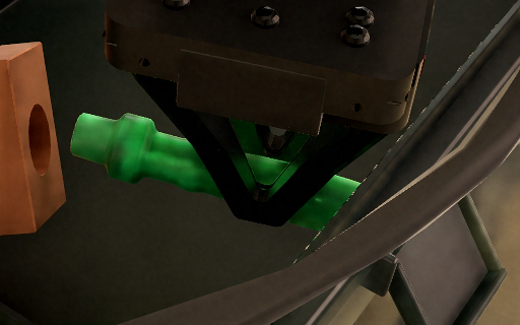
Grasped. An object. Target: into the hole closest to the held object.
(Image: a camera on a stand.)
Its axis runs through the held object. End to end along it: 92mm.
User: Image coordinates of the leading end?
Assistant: [75, 133]
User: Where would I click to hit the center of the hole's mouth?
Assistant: [39, 139]
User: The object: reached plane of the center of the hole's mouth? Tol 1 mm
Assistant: No
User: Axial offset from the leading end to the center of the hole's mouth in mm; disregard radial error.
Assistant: 11 mm
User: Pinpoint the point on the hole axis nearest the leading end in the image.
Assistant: [76, 136]
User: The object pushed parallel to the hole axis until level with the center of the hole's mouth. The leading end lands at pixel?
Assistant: [39, 136]
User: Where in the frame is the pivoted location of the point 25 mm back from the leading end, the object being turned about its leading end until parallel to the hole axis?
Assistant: [161, 126]
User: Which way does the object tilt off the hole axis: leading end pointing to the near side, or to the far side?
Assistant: Near side
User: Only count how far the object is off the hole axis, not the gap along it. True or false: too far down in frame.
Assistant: False
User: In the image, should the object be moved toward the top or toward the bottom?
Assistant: Bottom
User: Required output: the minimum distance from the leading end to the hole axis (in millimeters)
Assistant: 1
